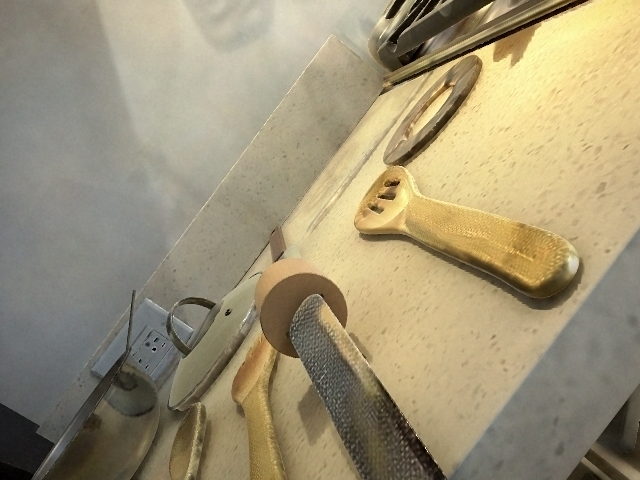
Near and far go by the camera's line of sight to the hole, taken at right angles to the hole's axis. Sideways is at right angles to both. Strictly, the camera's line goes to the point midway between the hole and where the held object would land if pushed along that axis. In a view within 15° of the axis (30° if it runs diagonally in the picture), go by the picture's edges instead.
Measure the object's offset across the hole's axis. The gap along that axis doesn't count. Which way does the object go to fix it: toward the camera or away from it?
Away from the camera, 5.7 mm.
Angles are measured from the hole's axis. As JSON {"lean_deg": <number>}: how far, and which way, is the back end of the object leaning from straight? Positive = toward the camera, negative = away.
{"lean_deg": -20}
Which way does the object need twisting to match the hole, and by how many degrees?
Clockwise, 13°
